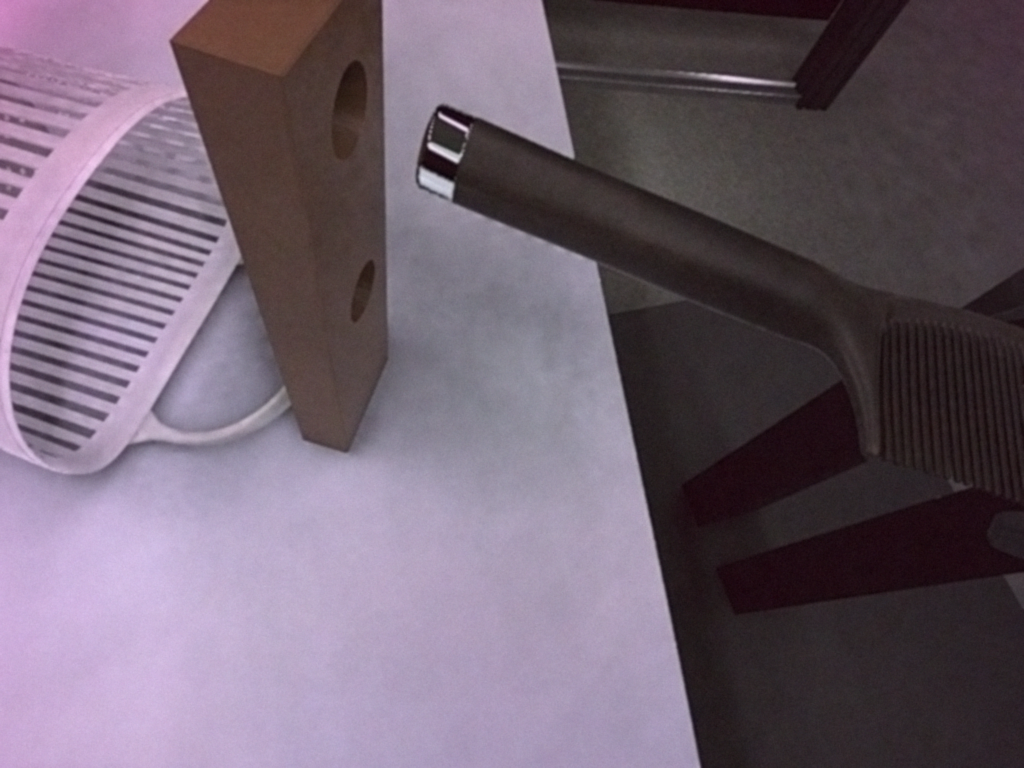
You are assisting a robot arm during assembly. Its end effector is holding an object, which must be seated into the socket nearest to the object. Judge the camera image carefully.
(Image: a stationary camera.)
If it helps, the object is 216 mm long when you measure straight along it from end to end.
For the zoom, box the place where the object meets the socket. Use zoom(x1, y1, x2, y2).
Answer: zoom(320, 0, 800, 480)
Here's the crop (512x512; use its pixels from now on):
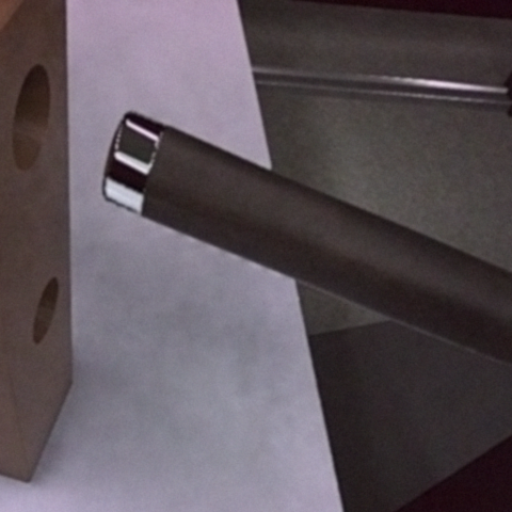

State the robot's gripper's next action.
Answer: Tilt the object's tail end 3° up in the image and 3° toward the camera, pivoting on its leading end. Shift the object 2 mm up in the image and 1 mm toward the camera. Then slide it straight in.

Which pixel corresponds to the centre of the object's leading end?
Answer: (113, 154)

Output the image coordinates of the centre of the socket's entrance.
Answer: (32, 119)

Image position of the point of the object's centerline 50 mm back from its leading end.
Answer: (336, 240)

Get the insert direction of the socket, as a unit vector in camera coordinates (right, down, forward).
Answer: [-0.96, -0.29, -0.03]

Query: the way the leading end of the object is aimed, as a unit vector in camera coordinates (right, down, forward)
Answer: [-0.94, -0.33, -0.10]

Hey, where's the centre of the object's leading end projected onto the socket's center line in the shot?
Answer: (114, 145)

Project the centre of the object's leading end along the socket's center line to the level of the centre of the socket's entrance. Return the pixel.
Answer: (32, 129)

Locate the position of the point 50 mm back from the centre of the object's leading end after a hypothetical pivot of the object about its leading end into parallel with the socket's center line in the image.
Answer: (343, 228)
